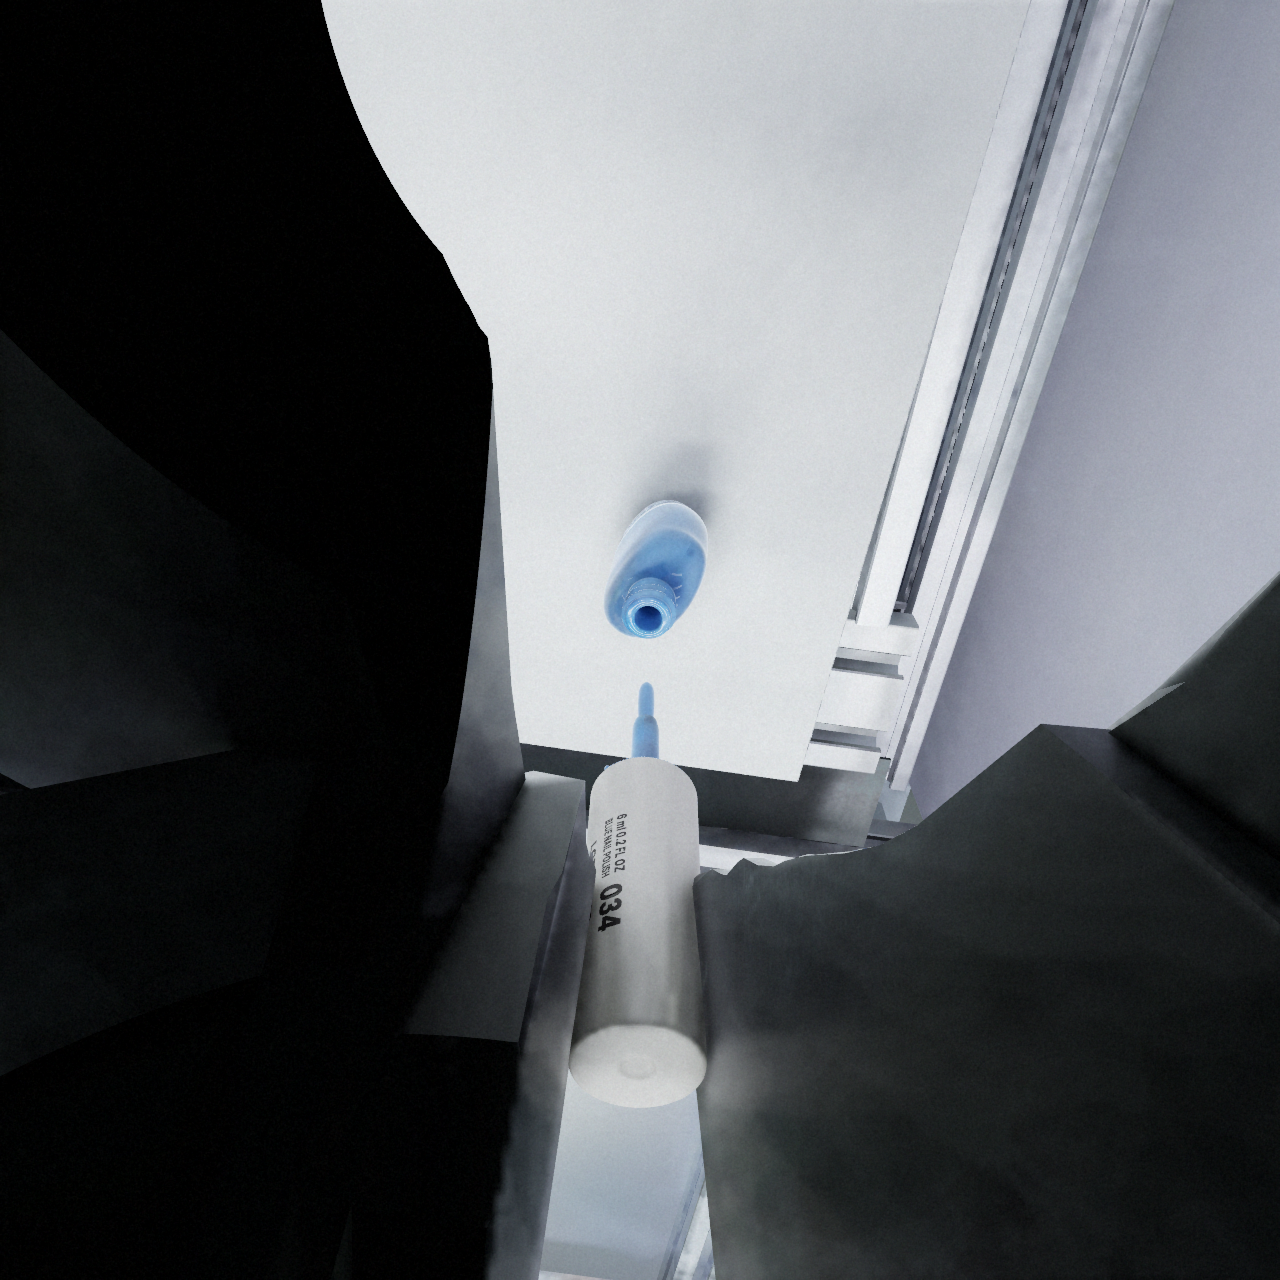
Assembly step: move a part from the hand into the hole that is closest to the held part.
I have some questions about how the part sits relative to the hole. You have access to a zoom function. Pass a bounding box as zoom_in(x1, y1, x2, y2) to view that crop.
zoom_in(560, 560, 770, 770)
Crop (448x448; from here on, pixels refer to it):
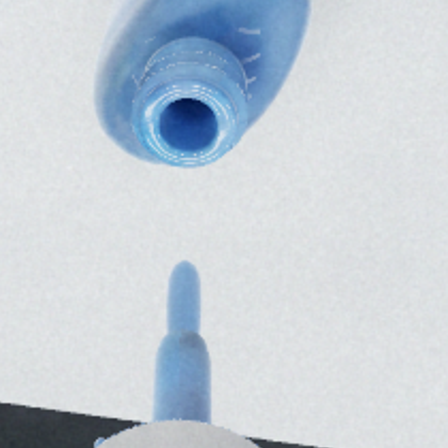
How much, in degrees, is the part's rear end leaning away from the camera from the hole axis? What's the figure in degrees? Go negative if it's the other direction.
0
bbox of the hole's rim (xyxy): [159, 99, 216, 151]
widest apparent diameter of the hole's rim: 57 px
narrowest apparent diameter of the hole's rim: 51 px
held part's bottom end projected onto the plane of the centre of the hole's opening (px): (205,125)
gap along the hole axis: 29.7 mm
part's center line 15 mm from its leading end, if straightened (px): (171,358)
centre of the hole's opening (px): (187,125)
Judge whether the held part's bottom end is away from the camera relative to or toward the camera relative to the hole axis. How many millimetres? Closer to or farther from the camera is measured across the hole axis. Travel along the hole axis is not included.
0.3 mm toward
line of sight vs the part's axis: 31°
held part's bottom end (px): (184,266)
